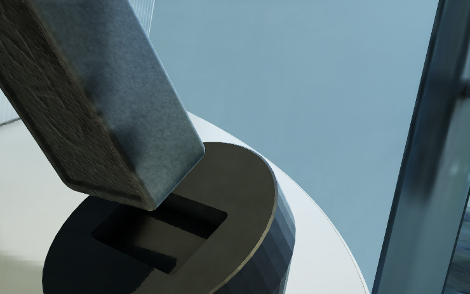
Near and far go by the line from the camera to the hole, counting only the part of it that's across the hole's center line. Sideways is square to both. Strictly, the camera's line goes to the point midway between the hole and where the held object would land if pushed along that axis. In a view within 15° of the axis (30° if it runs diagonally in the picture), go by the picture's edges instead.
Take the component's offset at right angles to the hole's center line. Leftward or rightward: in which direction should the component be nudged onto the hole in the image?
Leftward
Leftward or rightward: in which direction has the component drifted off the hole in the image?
Rightward
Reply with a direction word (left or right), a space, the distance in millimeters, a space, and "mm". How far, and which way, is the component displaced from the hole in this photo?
right 3.7 mm
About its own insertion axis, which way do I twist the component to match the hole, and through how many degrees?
Clockwise, through 5 degrees.
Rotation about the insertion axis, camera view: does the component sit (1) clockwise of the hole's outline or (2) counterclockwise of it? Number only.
2
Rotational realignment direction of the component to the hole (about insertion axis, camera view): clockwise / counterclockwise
clockwise
